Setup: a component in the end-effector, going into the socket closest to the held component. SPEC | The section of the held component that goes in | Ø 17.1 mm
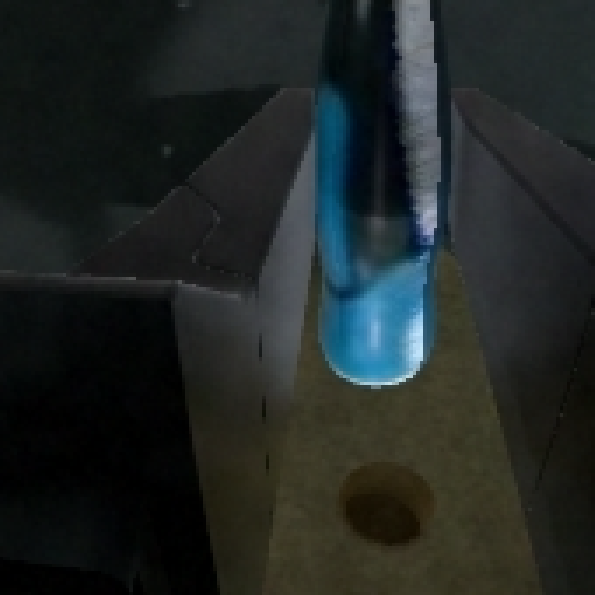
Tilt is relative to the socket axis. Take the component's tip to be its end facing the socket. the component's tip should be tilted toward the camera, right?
no
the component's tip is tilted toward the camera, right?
yes
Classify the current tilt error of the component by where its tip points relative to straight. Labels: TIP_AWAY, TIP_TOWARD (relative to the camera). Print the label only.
TIP_TOWARD
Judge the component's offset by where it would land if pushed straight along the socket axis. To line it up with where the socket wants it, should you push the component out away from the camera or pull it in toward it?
Pull in
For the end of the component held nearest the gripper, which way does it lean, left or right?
left
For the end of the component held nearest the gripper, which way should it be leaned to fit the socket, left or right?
right
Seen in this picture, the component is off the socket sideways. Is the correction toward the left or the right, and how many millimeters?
Toward the right, 8.7 mm
